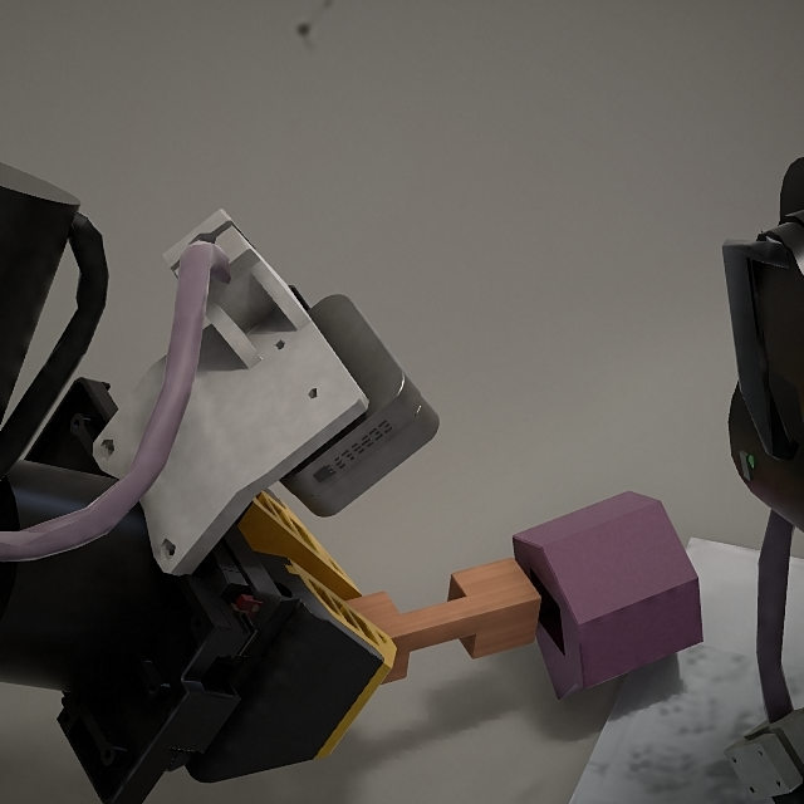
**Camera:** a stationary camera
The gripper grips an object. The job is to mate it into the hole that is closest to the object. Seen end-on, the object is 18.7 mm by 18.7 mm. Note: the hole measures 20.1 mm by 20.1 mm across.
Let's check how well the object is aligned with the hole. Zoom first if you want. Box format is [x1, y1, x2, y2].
[360, 460, 600, 700]
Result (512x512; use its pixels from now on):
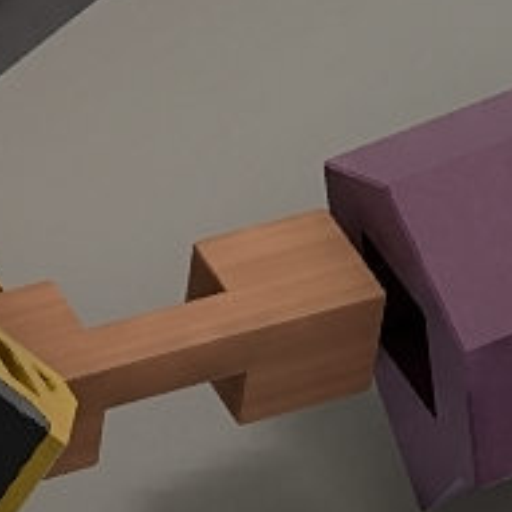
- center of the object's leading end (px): [349, 298]
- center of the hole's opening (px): [398, 324]
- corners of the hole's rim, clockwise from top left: [360, 226], [424, 314], [437, 422], [373, 333]
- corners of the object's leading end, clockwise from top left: [326, 203], [389, 293], [373, 392], [310, 303]
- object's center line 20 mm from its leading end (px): [218, 333]
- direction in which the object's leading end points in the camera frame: [0.90, -0.21, 0.39]
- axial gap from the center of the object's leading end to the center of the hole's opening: 4.6 mm
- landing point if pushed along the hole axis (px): [379, 286]
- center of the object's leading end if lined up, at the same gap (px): [368, 335]
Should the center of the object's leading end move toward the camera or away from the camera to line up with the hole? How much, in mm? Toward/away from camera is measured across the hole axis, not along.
1.9 mm toward
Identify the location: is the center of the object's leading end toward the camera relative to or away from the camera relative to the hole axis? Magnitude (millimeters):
1.9 mm away
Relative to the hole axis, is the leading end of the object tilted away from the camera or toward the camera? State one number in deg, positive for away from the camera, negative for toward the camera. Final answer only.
9
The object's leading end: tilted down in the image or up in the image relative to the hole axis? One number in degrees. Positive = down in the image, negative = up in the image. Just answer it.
6
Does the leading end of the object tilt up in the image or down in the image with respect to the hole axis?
down
